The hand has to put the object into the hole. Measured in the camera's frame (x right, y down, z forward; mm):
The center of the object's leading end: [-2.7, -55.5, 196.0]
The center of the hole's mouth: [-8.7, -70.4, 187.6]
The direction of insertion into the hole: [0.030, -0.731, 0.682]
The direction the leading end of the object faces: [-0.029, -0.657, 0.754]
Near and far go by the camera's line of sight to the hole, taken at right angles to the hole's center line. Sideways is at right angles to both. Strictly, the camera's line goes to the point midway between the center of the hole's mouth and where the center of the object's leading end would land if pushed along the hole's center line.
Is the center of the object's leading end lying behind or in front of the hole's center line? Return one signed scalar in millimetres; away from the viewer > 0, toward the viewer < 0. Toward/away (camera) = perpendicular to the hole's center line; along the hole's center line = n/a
+16
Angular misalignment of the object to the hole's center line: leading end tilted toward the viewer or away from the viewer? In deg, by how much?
Away, 6 deg
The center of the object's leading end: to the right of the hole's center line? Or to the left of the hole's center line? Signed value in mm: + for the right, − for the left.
+8
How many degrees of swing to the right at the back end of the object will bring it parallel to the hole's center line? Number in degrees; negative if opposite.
-3
